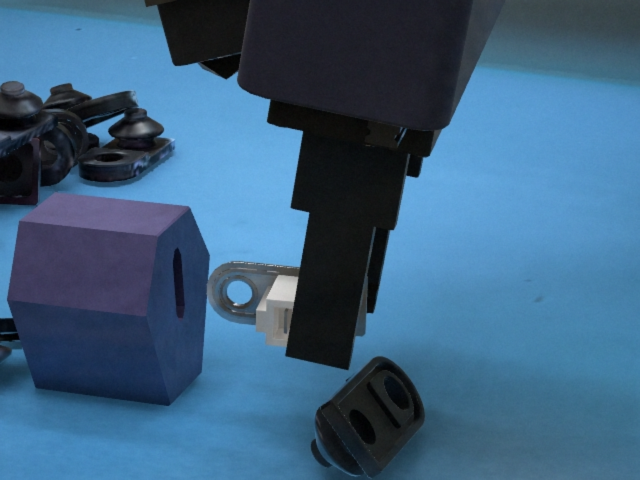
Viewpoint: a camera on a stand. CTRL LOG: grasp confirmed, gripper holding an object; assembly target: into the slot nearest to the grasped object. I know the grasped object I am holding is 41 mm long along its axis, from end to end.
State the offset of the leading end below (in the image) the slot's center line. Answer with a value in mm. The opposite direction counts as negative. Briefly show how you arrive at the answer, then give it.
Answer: Leading end at (206, 289), slot at (178, 284)
Gap along the axis ≈ 7.8 mm
Pushed straight in, it lands at (178, 285)
Its miss has a component of 1.0 px down in the image
Scale that way ≈ 3.95 px/mm
Offset = 1.0 / 3.95 = 0.3 mm
Answer: 0.3

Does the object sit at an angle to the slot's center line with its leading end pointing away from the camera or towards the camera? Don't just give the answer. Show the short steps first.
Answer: If it were straight, the object would be seen about 67° from end-on
It's seen about 78° from end-on
Its tail end leans 78 - 67 = 11° away from the camera, so its leading end points towards the camera
Answer: Towards

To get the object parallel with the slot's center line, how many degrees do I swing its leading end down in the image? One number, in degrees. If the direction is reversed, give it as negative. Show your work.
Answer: Leading end at (206, 289)
30 mm back along its center line: (323, 301)
If it were straight, that would be at (317, 301)
The difference has a component of 1.4 px up in the image
At about 4.01 px/mm, that's 1.4 / 4.01 = 0.3 mm
Its tail end leans asin(0.3 / 30) = 1° that way, so its leading end points down in the image
Answer: -1

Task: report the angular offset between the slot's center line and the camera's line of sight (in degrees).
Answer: 66

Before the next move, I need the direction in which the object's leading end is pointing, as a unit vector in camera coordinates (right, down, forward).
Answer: [-0.98, -0.10, 0.16]
